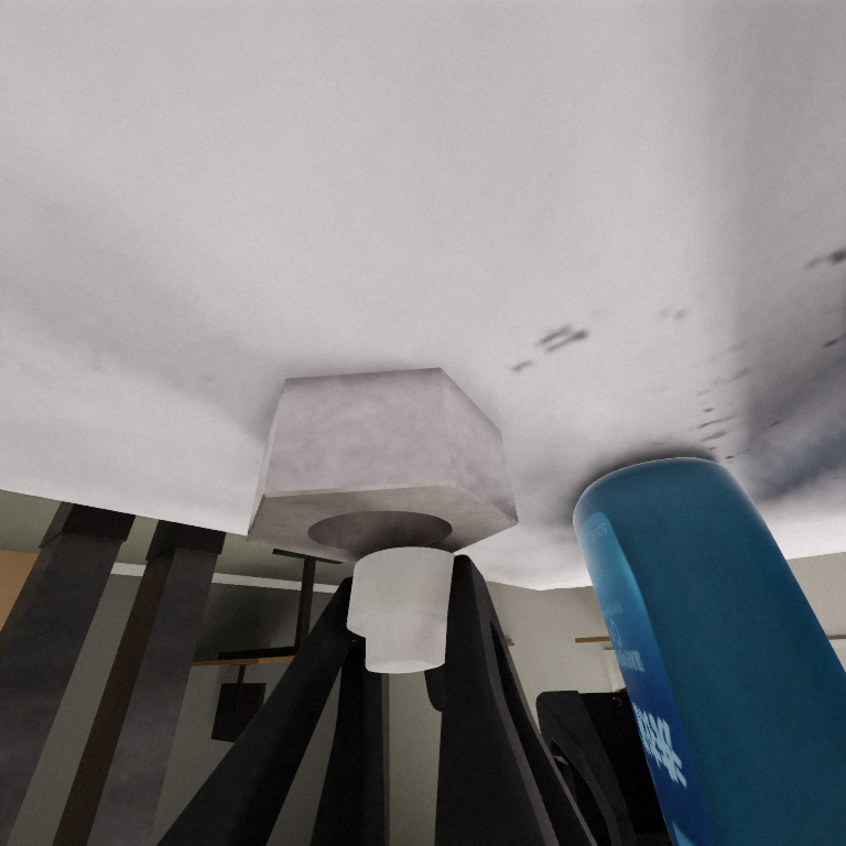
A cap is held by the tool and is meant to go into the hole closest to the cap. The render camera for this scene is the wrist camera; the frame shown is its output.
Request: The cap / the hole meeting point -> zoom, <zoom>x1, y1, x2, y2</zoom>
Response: <zoom>230, 410, 540, 720</zoom>
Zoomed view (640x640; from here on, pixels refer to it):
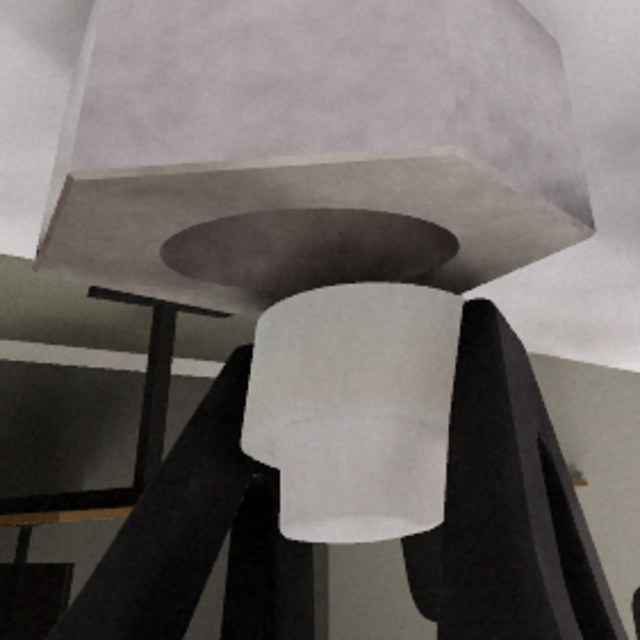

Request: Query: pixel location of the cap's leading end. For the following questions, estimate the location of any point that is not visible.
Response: (374, 332)

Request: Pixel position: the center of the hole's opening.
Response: (312, 256)

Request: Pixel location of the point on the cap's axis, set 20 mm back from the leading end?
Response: (374, 504)

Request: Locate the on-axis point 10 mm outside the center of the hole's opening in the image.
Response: (312, 350)

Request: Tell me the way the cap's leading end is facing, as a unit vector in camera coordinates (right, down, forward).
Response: [-0.02, -0.73, 0.68]

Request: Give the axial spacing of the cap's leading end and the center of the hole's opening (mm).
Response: 4.7 mm

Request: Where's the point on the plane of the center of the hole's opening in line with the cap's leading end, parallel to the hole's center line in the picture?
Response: (373, 296)

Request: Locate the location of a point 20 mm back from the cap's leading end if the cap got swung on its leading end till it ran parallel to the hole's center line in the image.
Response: (380, 507)

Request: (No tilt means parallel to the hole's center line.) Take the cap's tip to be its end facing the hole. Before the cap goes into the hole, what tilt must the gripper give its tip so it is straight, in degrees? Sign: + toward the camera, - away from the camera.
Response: +10°

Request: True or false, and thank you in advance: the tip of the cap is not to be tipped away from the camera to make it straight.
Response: True

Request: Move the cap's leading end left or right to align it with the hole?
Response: Left

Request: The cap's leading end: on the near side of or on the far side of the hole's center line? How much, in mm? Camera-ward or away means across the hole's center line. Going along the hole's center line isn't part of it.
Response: Far side, 21.4 mm

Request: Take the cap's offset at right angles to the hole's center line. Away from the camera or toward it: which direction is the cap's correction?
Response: Toward the camera.

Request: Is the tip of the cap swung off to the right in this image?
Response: Yes.

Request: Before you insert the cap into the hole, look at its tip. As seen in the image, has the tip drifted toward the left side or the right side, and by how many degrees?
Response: The right side, 2 degrees
